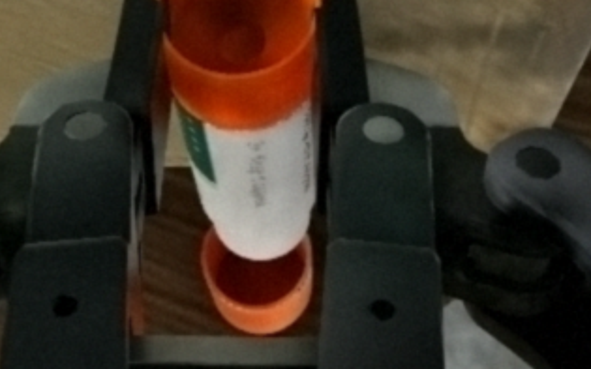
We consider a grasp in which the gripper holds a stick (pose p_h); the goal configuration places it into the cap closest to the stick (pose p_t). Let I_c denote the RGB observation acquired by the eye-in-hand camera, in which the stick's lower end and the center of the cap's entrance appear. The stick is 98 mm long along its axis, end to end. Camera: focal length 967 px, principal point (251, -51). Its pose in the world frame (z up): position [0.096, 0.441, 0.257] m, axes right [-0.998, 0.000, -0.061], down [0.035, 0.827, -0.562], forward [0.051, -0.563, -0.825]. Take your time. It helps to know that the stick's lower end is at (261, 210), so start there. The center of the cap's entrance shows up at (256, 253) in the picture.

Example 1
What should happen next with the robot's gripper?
Move the stick 3 mm to the left and 8 mm toward the viewer. Then guide it straight in.
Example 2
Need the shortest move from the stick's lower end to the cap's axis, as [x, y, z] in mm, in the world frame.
[1.5, 8.7, 0.0]
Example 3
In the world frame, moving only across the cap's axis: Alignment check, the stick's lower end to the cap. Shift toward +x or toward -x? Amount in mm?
1 mm +x
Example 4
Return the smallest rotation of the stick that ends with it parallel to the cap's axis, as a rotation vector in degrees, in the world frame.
[1, 1, 0]
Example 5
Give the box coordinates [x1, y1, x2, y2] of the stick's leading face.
[212, 163, 310, 260]
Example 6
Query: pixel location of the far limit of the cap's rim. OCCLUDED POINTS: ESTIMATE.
(248, 205)
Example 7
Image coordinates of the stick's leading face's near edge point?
(269, 259)
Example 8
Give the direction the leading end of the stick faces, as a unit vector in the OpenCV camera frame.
[0.05, 0.55, 0.83]
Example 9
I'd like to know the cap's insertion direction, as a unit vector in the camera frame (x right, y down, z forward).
[0.06, 0.56, 0.83]
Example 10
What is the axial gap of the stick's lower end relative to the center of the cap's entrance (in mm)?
5
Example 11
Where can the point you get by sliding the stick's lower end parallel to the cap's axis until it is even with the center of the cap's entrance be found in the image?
(262, 217)
